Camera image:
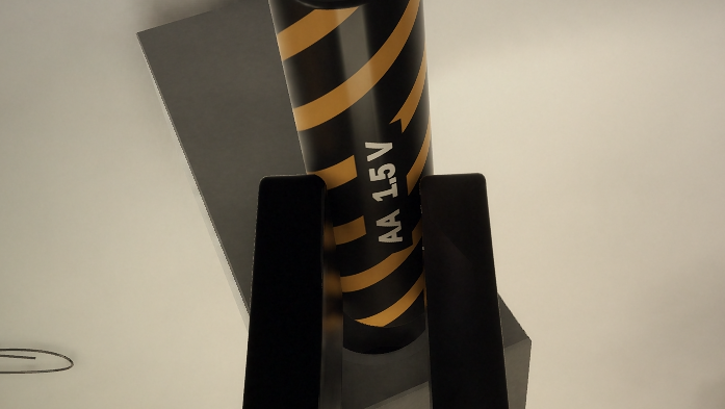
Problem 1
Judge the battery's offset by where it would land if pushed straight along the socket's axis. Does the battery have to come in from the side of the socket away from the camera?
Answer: No

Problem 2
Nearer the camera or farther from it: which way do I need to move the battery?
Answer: Farther from it.

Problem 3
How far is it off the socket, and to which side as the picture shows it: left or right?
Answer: 1.8 mm to the right

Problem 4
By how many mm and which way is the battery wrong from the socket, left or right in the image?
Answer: 1.8 mm right
